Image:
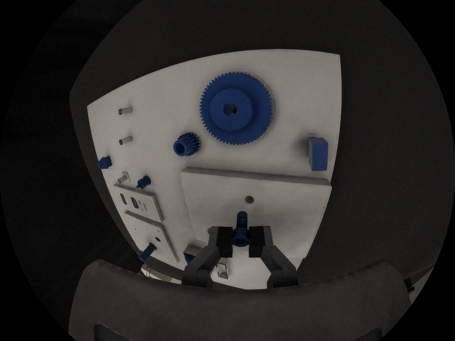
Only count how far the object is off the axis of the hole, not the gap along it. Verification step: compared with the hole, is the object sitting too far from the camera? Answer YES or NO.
NO

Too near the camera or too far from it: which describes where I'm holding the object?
Too near the camera.

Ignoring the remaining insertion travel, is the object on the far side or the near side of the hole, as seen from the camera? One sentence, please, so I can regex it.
It is on the near side.

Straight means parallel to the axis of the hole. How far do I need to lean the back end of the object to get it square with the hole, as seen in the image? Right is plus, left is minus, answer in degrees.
-11.5°

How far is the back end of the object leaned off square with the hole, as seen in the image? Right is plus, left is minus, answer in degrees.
11.5°
